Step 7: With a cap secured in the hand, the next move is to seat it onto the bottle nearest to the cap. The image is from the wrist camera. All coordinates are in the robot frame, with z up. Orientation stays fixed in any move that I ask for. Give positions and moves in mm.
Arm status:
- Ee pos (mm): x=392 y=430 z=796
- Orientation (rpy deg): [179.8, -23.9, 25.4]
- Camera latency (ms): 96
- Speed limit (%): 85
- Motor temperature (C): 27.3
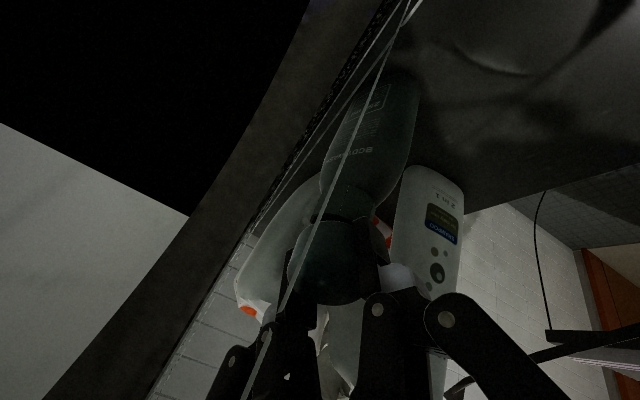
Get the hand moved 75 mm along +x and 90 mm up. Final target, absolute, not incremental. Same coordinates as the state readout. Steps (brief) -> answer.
Now at x=392 y=430 z=796
Move by x=75 y=0 z=90
x: 392 + 75 = 467
y: 430 + 0 = 430
z: 796 + 90 = 886
So: x=467 y=430 z=886
